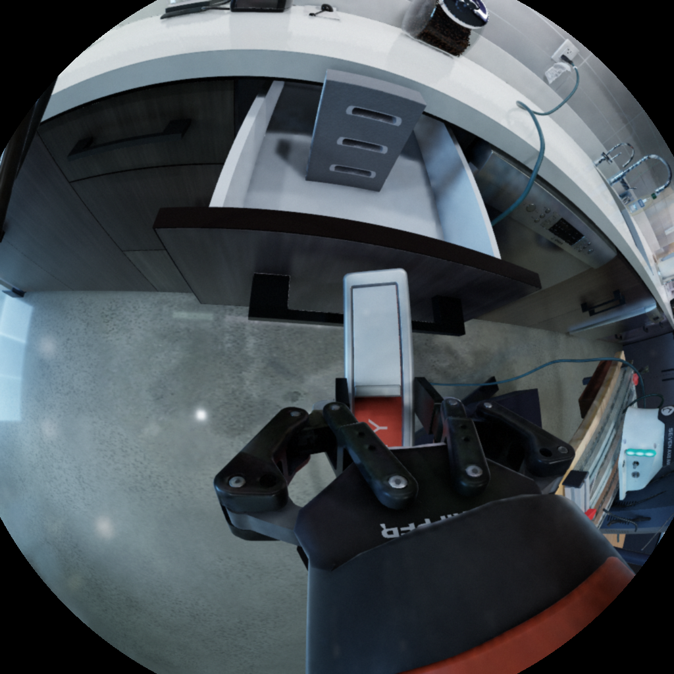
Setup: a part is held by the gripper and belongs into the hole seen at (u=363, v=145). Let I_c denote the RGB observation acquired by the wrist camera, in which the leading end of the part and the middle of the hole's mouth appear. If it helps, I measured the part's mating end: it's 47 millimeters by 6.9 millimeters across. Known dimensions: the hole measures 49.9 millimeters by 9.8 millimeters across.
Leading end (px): (374, 270)
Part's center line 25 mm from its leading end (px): (375, 303)
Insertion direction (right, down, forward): [0.00, -0.97, 0.23]
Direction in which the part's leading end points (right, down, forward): [0.00, -0.98, 0.20]
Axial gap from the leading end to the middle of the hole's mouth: 187.3 mm
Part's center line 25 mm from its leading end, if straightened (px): (375, 302)
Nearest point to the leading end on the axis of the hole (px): (374, 284)
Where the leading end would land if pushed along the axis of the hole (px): (361, 129)
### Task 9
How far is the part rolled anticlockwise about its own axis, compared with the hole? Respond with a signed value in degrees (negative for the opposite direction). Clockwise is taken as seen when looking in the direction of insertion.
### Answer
28
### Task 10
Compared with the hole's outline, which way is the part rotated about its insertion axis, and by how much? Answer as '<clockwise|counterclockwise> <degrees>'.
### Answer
counterclockwise 28
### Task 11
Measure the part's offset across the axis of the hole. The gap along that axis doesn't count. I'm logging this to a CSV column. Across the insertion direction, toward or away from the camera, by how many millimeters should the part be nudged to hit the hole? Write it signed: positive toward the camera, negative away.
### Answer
-23.9
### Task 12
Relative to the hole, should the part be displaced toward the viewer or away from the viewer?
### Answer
Away from the viewer
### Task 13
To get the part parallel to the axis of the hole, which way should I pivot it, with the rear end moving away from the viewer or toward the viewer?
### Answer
Toward
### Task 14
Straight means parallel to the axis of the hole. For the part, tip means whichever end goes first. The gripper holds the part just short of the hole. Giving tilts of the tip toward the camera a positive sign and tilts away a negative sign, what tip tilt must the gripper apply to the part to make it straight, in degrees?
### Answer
-2°
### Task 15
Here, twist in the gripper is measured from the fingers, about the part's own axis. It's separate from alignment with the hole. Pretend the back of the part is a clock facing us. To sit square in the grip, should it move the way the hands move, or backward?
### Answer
It should move the way the hands move, 17°.
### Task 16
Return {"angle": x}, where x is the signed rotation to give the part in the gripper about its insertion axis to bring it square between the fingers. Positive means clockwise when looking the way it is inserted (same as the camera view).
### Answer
{"angle": 17}
